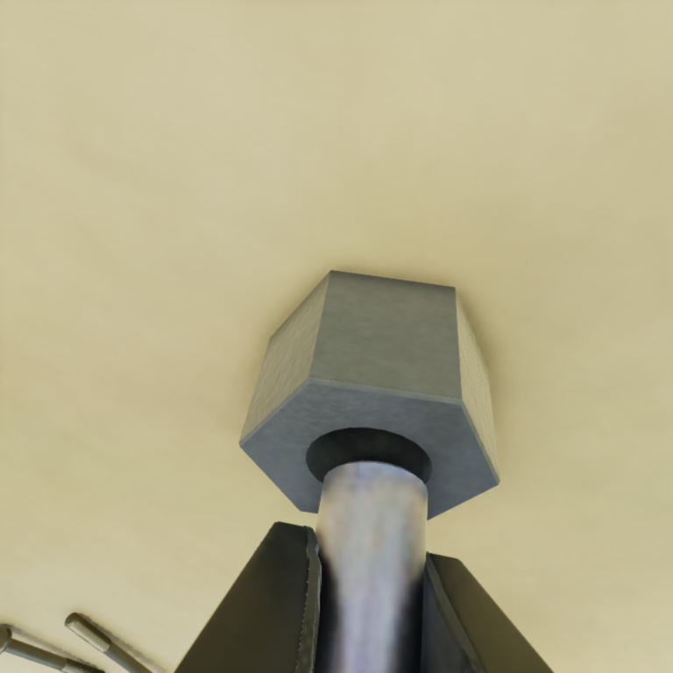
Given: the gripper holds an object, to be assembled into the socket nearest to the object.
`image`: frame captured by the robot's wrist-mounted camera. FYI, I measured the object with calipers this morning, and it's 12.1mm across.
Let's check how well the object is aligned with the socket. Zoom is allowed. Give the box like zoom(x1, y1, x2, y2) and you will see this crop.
zoom(190, 300, 560, 670)
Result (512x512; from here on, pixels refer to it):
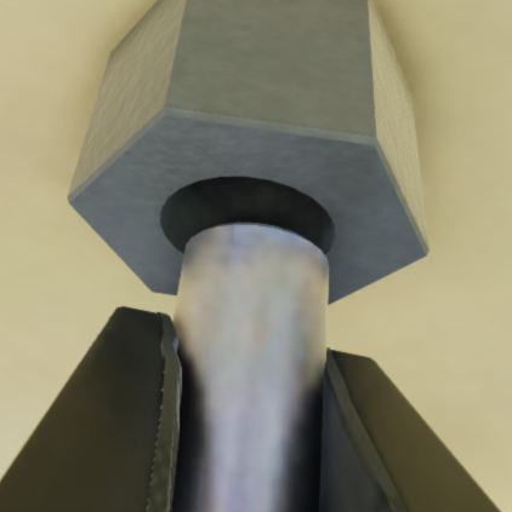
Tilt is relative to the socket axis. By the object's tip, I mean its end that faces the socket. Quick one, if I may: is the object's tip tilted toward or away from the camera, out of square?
Toward
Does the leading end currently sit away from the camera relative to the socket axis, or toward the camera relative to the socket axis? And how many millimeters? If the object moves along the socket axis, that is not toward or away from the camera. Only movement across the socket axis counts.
0.0 mm
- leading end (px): [256, 254]
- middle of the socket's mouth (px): [246, 229]
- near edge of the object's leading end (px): [259, 218]
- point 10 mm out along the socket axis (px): [236, 340]
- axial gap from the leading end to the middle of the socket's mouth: 2.3 mm
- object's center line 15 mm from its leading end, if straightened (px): [242, 442]
